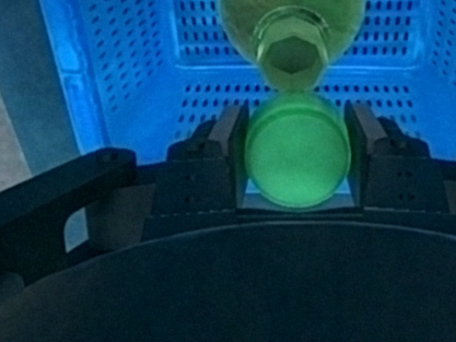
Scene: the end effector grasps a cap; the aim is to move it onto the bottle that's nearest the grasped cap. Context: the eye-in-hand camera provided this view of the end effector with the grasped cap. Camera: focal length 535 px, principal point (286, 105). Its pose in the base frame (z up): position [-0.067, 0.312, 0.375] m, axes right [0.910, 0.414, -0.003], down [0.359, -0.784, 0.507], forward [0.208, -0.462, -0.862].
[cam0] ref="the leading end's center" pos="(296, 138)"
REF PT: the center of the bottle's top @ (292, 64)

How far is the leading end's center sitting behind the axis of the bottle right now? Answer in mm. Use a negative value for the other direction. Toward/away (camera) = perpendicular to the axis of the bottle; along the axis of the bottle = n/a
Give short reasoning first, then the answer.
Leading end at (296, 138), bottle at (292, 64)
Gap along the axis ≈ 35.7 mm
Pushed straight on, it lands at (295, 82)
Its miss has a component of 18.1 px away from the viewer
Scale that way ≈ 2.49 px/mm
Offset = 18.1 / 2.49 = 7.3 mm
Answer: 7.3
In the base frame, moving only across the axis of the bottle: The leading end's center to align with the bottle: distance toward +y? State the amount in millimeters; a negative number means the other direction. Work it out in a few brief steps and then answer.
Move to the right ≈ -0.8 mm, along [0.90, 0.44, 0.00]
Move away from the viewer ≈ -7.3 mm, along [0.44, -0.90, 0.00]
y: -0.8 × 0.44 + -7.3 × -0.9 = 6.2 mm
Answer: 6.2
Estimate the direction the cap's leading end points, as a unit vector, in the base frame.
[0.11, -0.24, -0.97]
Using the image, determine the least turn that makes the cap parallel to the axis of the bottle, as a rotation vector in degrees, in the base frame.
[14, 6, 0]
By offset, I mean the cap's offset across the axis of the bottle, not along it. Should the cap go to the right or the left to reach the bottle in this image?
The left
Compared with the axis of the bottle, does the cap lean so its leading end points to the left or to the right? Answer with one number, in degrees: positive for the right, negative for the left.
0
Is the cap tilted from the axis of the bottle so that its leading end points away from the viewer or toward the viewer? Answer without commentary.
Away
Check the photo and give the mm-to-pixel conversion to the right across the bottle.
2.8
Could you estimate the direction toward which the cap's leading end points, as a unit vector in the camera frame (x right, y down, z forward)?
[0.00, -0.27, 0.96]
